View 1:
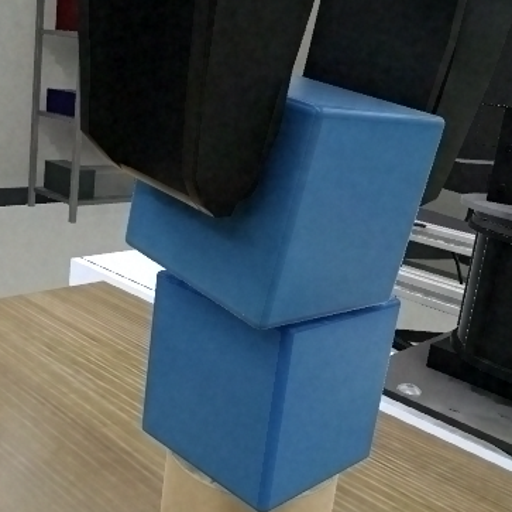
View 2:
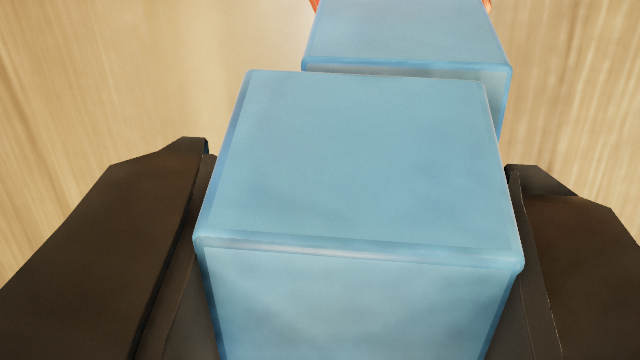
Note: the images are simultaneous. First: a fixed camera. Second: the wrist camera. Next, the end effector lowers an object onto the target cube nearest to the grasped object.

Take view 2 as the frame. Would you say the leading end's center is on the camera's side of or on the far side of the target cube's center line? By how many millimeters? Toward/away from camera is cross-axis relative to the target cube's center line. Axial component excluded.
0.1 mm to the far side
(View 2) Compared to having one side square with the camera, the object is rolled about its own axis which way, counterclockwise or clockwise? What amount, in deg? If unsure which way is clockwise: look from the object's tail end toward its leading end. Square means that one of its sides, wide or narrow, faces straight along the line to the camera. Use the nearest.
1° clockwise
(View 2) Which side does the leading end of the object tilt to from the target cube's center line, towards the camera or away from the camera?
Towards
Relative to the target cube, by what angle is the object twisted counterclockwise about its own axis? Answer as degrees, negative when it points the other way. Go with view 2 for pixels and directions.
-1
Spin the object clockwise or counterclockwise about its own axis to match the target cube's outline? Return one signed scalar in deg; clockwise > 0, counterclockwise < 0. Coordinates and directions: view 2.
-1
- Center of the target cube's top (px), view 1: (278, 284)
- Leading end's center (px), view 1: (256, 273)
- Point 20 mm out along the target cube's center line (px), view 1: (295, 159)
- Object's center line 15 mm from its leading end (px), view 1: (279, 179)
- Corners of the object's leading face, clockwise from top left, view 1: (120, 243), (256, 232), (393, 304), (257, 334)
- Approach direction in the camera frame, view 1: [-0.11, 0.96, 0.24]
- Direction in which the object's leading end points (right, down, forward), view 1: [-0.20, 0.93, 0.32]
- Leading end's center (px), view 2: (357, 164)
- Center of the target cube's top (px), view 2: (398, 154)
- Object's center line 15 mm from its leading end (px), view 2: (352, 244)
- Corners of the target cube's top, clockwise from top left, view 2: (298, 56), (518, 64), (482, 236), (303, 226)
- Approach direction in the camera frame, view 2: [0.10, -0.58, 0.81]
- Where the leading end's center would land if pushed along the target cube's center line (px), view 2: (357, 154)
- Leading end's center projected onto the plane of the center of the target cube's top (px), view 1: (254, 289)
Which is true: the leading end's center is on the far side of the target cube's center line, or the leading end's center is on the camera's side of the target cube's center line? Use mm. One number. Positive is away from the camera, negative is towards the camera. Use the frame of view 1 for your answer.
-4.6
